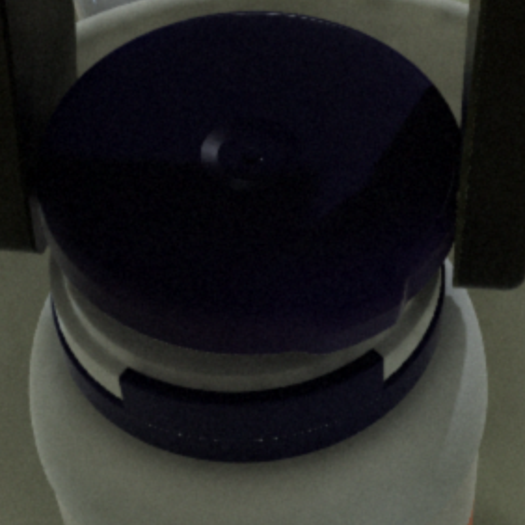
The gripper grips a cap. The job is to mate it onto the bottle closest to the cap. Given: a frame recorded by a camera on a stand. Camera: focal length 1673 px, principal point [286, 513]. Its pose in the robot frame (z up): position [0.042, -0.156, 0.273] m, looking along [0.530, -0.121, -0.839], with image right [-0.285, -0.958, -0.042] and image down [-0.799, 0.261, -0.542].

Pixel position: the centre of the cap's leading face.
[255, 194]
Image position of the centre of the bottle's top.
[242, 231]
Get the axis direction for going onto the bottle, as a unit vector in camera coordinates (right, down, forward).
[0.04, 0.54, 0.84]
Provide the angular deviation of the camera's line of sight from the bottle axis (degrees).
43°
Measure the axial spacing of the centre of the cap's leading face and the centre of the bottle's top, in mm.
7.0 mm
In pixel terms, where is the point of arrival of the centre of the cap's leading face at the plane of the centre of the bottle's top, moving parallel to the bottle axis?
[259, 246]
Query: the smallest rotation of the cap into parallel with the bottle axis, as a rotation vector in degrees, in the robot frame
[-1, 1, 0]
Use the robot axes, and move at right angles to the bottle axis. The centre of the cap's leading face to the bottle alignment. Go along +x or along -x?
+x
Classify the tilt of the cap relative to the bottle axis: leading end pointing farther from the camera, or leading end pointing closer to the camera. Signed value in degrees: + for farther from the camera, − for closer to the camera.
1
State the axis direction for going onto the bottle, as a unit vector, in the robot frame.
[0.00, 0.00, -1.00]
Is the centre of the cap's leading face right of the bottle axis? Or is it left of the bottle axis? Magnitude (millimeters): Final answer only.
Right, 1.5 mm
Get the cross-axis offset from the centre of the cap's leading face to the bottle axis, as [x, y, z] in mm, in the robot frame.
[2.3, 1.0, 0.0]
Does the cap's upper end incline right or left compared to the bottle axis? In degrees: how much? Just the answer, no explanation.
Right, 2°
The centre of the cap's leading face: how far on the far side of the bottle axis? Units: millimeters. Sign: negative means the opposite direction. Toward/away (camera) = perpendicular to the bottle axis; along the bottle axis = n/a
-2.1
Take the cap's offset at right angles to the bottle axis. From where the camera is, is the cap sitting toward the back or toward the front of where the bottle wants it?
front
